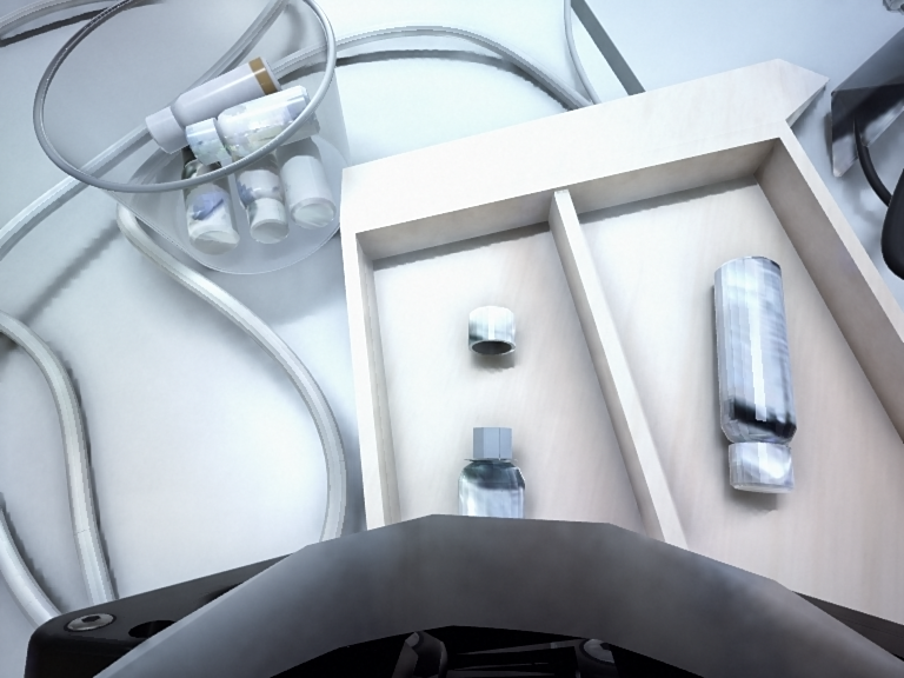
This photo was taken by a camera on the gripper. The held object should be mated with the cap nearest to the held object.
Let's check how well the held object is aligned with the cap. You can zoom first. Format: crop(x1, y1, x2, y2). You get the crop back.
crop(330, 250, 660, 580)
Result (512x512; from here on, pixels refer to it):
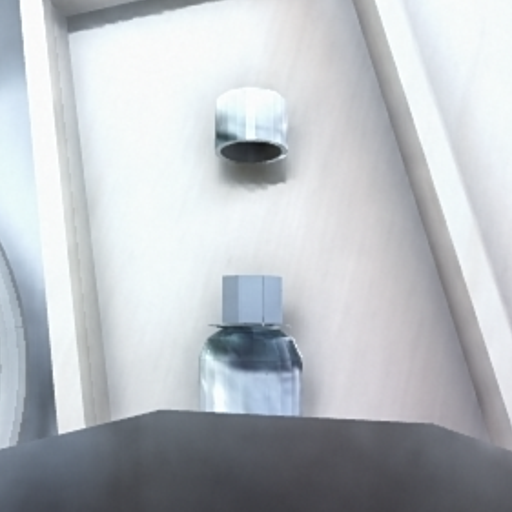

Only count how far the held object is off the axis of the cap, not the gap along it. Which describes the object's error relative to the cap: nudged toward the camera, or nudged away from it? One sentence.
It's nudged toward the camera.

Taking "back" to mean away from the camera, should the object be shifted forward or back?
back

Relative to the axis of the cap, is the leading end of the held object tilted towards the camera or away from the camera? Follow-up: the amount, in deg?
8° towards

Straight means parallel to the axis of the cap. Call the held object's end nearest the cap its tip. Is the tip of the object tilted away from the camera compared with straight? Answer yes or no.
no
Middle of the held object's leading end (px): [252, 276]
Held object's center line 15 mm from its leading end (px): [252, 349]
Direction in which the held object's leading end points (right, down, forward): [0.01, -0.97, 0.22]
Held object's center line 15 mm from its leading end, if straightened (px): [252, 348]
